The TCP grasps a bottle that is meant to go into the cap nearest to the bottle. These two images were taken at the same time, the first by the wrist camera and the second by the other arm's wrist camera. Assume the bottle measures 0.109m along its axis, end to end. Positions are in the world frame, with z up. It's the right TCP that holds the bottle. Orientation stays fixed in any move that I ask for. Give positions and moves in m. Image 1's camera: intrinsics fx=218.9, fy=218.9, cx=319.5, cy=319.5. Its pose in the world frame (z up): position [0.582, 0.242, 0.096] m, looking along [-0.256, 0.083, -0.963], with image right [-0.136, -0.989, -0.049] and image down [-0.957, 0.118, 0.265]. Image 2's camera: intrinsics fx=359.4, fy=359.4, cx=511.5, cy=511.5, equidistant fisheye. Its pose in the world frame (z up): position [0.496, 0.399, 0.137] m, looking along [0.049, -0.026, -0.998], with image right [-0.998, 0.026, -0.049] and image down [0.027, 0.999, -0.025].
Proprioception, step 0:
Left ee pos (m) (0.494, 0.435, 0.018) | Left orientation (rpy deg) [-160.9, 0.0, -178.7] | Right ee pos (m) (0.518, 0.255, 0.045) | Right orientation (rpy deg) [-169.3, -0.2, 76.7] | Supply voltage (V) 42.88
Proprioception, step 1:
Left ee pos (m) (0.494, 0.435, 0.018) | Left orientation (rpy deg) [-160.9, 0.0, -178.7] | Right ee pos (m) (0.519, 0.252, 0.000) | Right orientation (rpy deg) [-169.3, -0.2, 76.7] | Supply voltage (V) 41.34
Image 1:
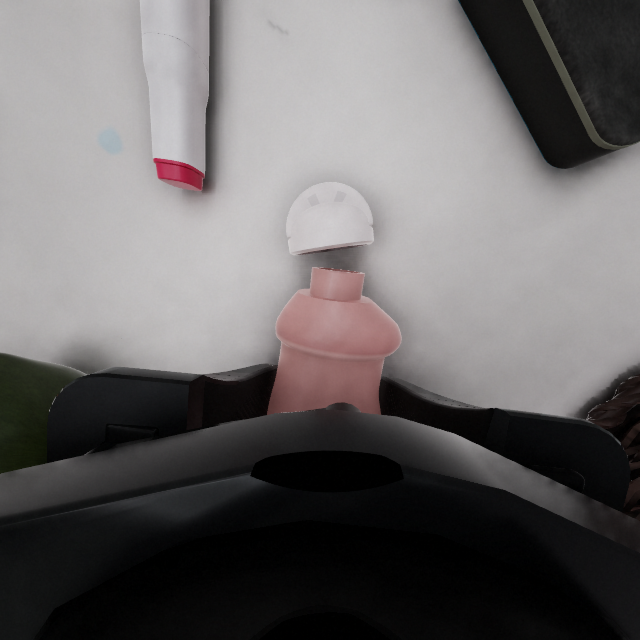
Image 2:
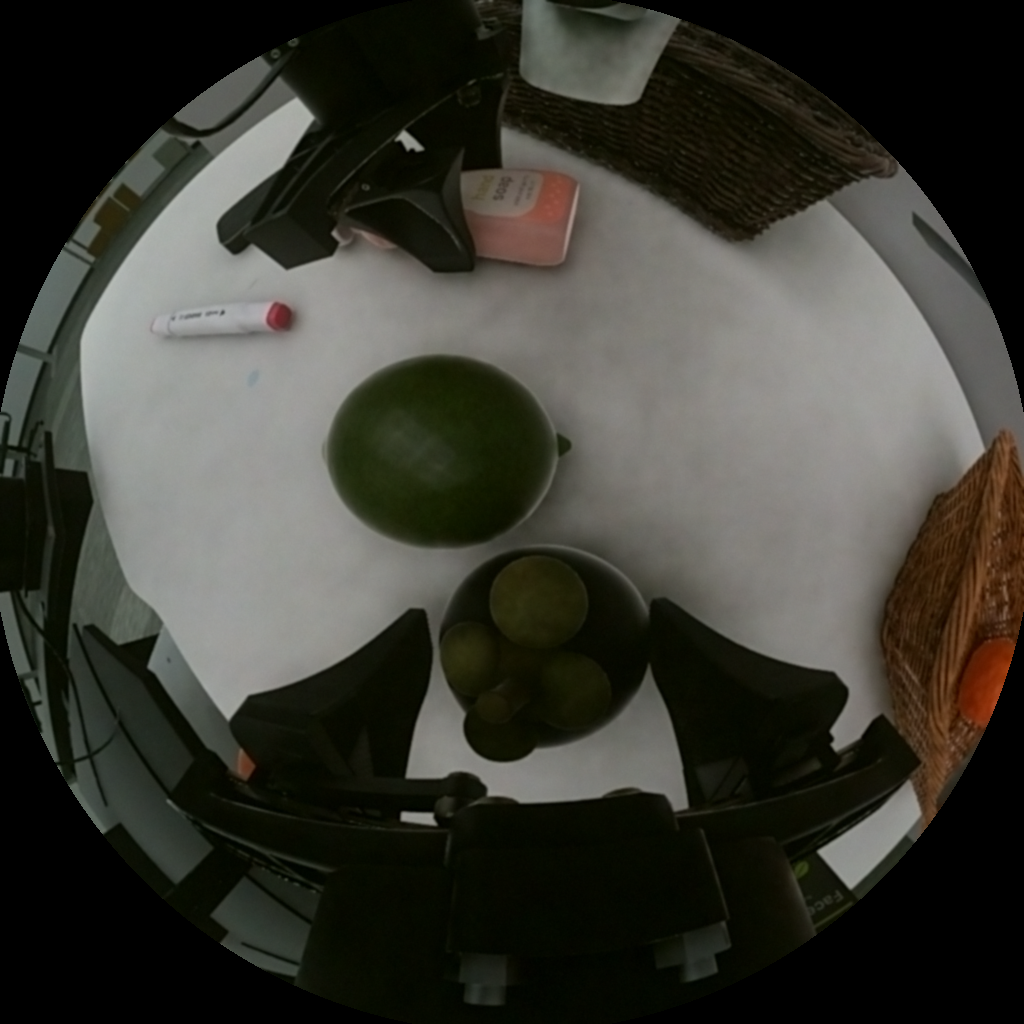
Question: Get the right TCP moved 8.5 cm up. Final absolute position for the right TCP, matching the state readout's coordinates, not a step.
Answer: (0.519, 0.252, 0.085)
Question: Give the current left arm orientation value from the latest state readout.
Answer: [-160.9, 0.0, -178.7]
